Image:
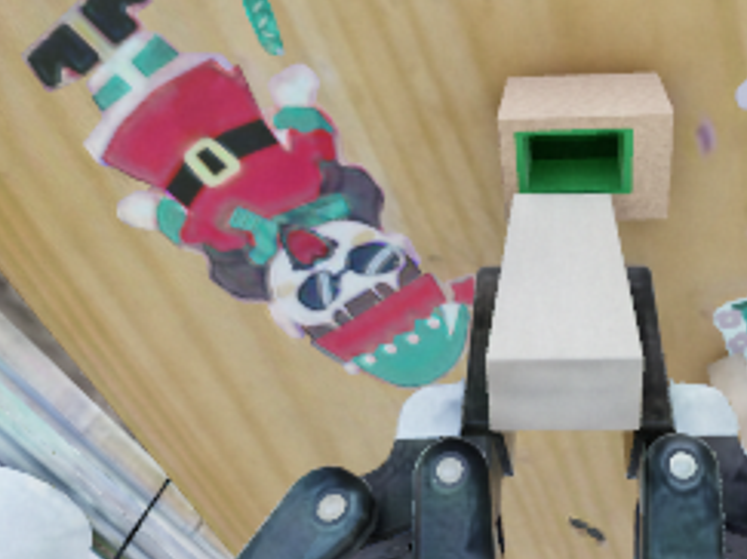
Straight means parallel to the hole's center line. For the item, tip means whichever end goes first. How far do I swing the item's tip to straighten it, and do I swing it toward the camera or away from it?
5.7°, toward the camera
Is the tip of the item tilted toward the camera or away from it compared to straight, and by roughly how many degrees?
Away from the camera, 5.7°
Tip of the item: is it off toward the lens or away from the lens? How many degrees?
Away from the lens, 5.7°
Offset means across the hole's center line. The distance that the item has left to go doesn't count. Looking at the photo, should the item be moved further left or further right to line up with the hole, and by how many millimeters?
Further right, 3.3 mm
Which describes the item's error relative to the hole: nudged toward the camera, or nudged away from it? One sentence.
It's nudged away from the camera.
